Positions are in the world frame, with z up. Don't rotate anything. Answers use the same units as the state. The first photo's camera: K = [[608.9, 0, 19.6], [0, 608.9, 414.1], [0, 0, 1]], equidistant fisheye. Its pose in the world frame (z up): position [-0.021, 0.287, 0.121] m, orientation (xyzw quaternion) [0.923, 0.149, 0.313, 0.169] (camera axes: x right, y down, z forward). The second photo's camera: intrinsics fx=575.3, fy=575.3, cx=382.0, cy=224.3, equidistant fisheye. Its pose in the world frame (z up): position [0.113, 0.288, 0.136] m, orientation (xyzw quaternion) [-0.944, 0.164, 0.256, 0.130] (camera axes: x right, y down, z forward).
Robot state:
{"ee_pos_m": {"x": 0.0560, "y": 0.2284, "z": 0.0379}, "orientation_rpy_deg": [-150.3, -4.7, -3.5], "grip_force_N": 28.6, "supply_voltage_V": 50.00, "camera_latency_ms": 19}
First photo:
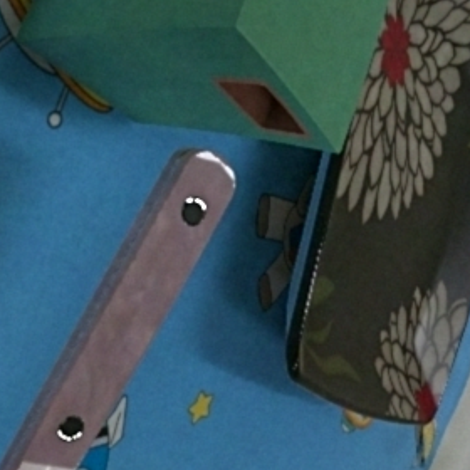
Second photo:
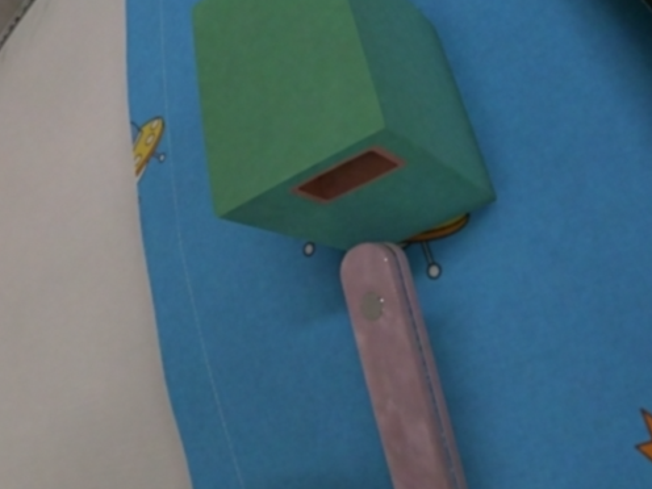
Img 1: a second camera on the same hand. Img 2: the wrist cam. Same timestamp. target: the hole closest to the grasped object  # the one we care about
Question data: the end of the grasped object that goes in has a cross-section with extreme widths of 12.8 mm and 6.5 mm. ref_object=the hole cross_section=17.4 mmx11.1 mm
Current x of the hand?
0.0560

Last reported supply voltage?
50.00 V
